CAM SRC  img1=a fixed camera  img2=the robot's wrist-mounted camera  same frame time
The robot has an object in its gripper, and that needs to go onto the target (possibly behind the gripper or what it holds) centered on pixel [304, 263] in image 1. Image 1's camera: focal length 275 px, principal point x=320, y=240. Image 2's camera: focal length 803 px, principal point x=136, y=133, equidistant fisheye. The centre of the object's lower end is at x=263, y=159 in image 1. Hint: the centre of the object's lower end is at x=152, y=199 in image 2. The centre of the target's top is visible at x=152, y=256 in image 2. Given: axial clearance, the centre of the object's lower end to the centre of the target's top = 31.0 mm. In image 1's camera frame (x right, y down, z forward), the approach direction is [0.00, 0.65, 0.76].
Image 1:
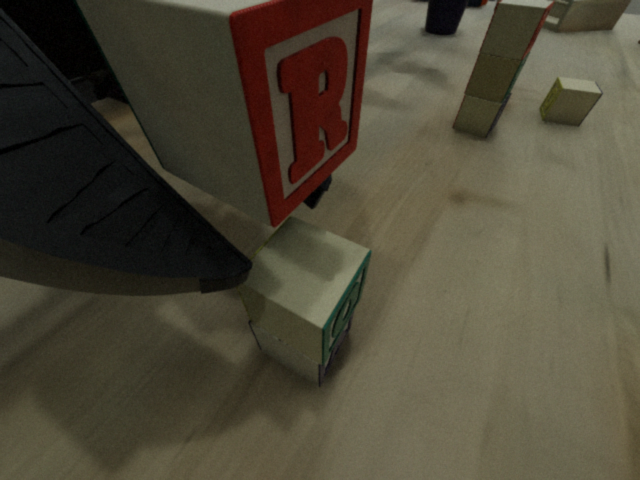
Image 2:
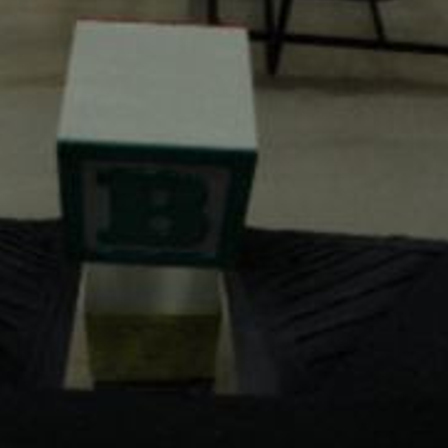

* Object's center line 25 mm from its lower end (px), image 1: x=236, y=14
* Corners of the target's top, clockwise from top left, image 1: x=290, y=214, x=373, y=249, x=324, y=331, x=230, y=277
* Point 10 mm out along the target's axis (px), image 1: x=303, y=240
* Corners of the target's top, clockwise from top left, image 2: x=87, y=203, x=214, y=202, x=224, y=314, x=82, y=315
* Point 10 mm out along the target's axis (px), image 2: x=153, y=228
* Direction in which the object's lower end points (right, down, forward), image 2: [-0.02, 0.71, 0.71]
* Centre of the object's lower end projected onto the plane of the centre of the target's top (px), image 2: x=150, y=292
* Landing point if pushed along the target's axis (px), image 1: x=279, y=248
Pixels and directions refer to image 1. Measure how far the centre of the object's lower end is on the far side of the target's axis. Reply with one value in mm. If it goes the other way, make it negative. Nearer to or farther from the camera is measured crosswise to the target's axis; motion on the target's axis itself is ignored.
6.5
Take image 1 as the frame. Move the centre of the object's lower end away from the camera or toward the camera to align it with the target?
Toward
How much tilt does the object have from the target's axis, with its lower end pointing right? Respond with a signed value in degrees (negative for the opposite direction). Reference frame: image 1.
1
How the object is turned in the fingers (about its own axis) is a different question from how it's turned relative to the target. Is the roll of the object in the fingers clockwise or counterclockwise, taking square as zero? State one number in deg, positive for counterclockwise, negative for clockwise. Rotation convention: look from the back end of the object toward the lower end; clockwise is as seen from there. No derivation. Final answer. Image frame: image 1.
-1
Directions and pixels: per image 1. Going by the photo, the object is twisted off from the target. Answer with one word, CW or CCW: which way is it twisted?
CW
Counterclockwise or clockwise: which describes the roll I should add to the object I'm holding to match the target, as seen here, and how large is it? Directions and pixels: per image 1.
Counterclockwise, 3°.
